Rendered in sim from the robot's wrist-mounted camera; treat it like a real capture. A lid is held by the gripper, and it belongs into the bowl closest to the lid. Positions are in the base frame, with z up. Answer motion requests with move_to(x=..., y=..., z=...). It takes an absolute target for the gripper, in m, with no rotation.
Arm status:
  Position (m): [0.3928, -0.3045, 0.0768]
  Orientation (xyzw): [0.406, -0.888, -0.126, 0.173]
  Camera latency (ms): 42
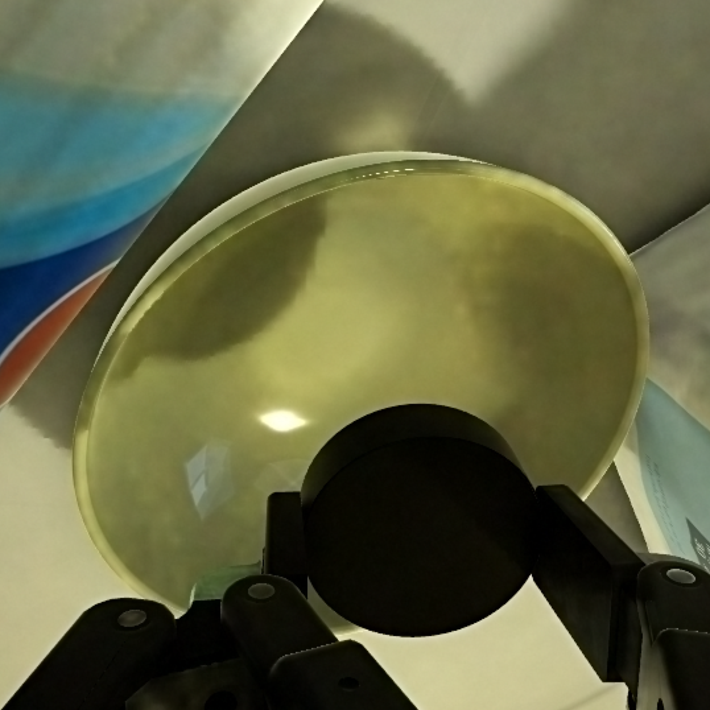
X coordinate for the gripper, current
0.3928
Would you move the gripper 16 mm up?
move_to(x=0.3928, y=-0.3045, z=0.0928)
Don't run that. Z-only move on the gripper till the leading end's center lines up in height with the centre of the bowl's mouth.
move_to(x=0.3928, y=-0.3045, z=0.0569)
